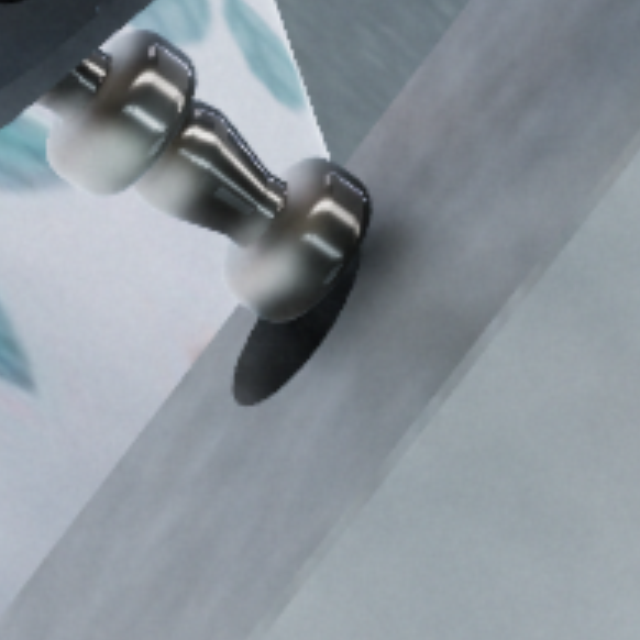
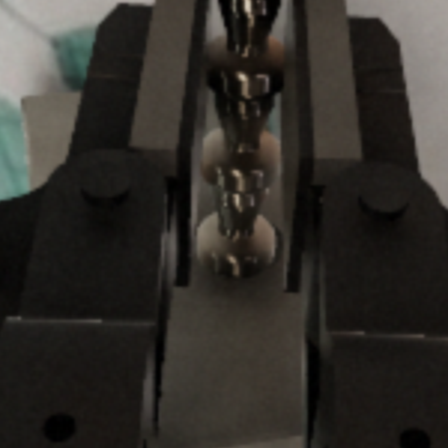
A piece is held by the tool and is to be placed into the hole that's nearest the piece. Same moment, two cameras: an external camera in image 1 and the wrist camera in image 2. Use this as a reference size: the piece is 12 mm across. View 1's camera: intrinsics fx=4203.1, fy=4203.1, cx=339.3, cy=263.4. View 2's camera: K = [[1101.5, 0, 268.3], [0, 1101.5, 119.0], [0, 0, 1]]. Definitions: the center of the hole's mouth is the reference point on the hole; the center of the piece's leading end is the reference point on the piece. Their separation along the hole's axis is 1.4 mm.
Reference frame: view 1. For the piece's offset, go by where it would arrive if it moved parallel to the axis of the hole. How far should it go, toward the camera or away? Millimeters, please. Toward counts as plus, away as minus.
-3 mm
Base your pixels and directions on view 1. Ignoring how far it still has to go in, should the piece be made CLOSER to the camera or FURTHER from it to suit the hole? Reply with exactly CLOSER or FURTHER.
FURTHER
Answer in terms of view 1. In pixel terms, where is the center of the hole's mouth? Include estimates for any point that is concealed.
(296, 319)
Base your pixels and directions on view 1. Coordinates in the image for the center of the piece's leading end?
(327, 261)
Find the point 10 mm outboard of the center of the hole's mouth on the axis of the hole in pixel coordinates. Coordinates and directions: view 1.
(186, 243)
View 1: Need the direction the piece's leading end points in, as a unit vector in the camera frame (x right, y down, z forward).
[0.77, 0.55, 0.32]
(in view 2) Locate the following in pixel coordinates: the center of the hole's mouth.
(239, 243)
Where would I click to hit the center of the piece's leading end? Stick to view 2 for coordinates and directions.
(235, 257)
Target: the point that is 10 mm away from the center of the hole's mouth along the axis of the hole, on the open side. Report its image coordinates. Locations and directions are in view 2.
(241, 192)
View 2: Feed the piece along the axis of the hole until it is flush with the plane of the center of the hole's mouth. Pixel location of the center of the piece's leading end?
(234, 265)
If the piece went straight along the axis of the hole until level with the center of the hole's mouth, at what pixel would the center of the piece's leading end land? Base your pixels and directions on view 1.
(343, 272)
